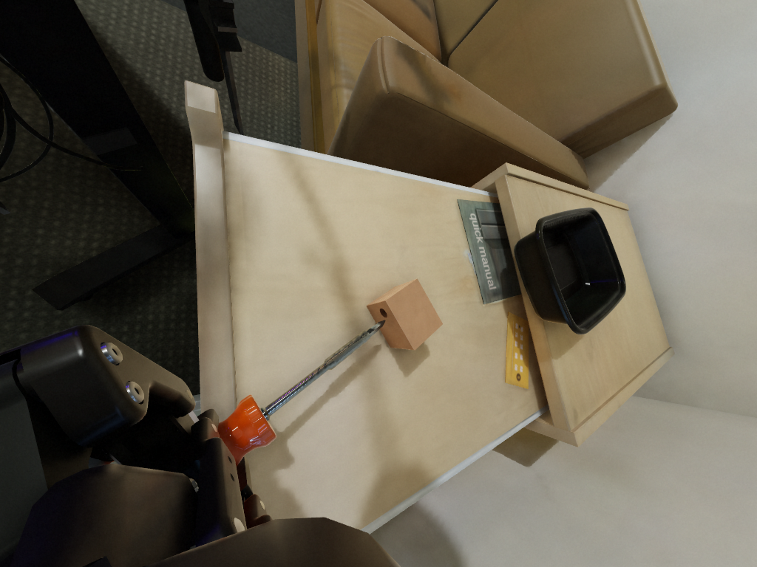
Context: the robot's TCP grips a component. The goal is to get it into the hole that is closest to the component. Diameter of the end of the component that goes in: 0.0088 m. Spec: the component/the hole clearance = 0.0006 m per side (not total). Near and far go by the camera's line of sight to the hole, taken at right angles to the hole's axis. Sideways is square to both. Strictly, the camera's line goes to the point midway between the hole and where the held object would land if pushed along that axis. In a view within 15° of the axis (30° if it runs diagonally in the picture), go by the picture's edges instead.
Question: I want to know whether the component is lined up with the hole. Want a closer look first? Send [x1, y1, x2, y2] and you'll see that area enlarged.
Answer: [330, 270, 430, 370]
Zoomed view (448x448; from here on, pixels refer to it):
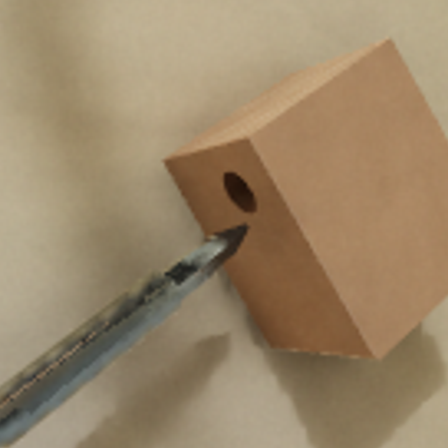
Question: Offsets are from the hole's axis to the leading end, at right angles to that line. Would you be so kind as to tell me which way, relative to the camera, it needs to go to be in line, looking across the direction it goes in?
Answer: Away from the camera
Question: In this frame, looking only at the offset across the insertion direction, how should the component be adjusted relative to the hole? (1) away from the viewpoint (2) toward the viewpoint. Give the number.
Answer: 1
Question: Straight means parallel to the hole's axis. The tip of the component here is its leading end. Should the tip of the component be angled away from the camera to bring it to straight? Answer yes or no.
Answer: no
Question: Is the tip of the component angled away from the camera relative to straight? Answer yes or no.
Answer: yes
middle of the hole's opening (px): [239, 192]
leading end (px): [246, 226]
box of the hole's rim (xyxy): [222, 171, 256, 213]
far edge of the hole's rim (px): [231, 199]
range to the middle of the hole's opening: 19.9 cm
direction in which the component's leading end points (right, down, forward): [0.69, -0.43, 0.58]
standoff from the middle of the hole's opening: 4 mm
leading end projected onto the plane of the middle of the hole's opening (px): [262, 214]
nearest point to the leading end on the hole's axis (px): [223, 204]
